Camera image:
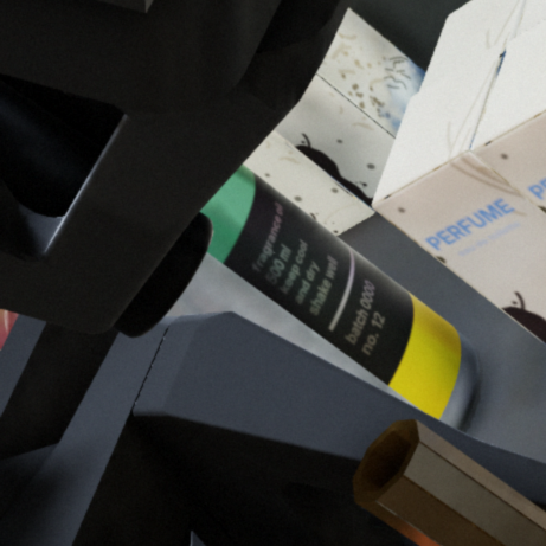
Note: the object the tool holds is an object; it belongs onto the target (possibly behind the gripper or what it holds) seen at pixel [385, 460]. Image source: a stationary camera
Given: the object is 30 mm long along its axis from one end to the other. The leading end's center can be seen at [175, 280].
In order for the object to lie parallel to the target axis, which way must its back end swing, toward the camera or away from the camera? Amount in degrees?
Toward, 5.8 degrees
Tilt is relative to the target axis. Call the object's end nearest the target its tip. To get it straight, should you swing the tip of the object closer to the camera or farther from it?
farther
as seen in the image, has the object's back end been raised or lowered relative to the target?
it's been lowered.
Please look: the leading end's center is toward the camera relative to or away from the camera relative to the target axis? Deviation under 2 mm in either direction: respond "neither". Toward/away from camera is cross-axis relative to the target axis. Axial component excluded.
neither
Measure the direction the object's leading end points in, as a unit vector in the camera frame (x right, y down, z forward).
[0.75, 0.55, 0.37]
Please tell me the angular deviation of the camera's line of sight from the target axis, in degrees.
64.2 degrees
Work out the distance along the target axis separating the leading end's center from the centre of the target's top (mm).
33 mm
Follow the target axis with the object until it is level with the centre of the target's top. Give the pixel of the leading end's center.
[394, 439]
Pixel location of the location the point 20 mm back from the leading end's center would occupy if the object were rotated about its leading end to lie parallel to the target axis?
[27, 174]
